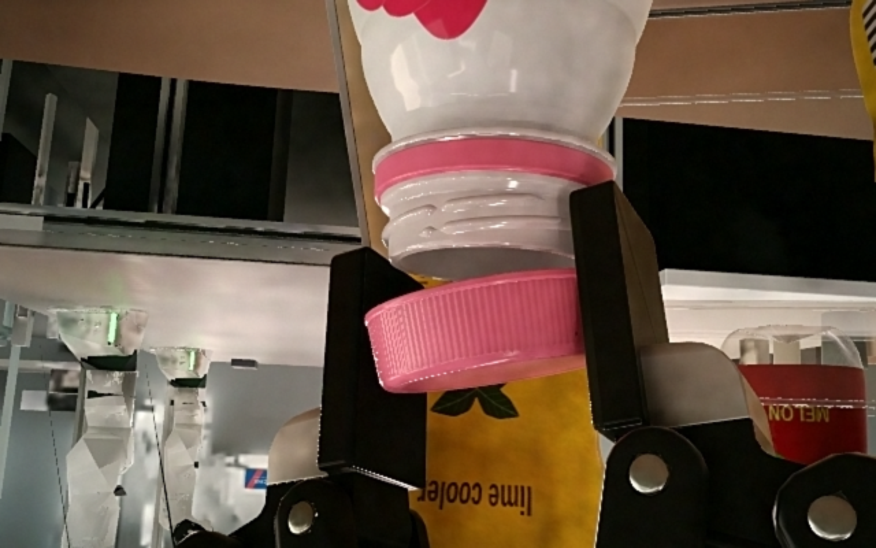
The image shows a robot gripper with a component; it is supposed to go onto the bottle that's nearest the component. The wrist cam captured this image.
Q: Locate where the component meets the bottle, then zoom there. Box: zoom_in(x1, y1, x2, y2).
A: zoom_in(320, 80, 780, 540)
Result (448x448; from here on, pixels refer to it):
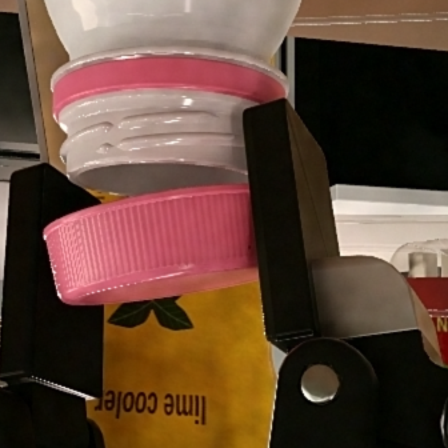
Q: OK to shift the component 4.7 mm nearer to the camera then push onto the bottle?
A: Not yet. That move goes the wrong way. Swing the component's tail end 11° to the left, pivoting on its leading end. Move the component 4.7 mm further from the camera. Then guide it straight on.
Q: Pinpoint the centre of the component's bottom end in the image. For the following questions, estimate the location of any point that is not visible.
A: (166, 215)
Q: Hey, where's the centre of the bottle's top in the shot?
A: (165, 182)
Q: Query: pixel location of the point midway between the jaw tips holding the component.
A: (165, 152)
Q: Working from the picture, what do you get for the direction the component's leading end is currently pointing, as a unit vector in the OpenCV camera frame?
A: [-0.14, -0.97, 0.22]
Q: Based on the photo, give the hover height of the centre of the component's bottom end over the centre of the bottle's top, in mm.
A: 6.5 mm
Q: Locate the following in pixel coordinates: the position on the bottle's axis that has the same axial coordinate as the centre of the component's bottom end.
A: (164, 219)
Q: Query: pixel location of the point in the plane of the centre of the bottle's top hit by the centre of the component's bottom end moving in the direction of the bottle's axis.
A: (167, 177)
